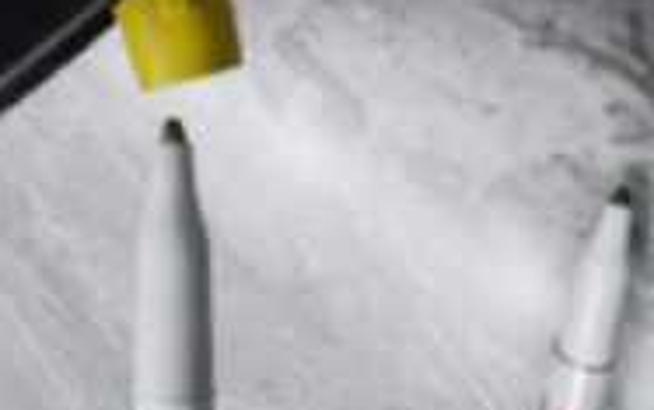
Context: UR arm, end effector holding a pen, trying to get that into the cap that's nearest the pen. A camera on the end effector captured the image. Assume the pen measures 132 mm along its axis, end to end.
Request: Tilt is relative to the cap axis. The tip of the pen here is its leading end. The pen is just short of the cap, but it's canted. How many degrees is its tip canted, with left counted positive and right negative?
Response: -15°
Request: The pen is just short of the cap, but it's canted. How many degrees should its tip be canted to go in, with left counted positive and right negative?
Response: +15°
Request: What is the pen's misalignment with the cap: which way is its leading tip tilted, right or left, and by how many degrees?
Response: Right, 15 degrees
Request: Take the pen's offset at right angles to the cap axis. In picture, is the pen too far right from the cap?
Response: No
